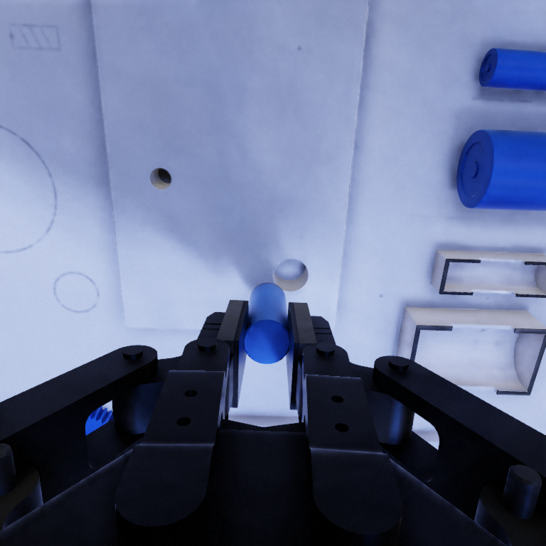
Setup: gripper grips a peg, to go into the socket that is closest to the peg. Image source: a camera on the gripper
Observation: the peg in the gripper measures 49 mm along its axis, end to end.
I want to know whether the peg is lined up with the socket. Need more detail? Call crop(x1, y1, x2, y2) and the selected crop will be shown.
crop(140, 210, 350, 420)
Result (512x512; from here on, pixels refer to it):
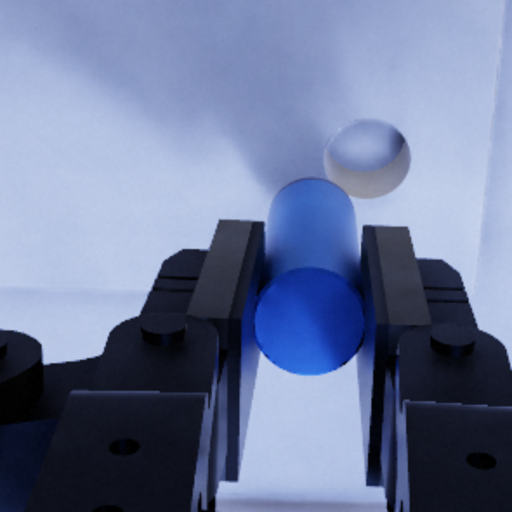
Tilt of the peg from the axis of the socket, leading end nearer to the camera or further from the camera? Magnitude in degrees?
8 degrees further
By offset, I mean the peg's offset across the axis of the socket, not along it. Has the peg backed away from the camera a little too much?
Yes
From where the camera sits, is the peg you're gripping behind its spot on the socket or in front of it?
Behind
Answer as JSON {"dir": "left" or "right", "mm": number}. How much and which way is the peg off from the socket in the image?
{"dir": "left", "mm": 10.9}
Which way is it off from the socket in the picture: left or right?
Left
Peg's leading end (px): (311, 218)
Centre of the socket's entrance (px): (367, 159)
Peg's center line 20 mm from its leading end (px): (310, 254)
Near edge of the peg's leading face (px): (309, 176)
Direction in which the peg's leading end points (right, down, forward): [0.00, -0.24, 0.97]
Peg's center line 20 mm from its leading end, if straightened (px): (310, 270)
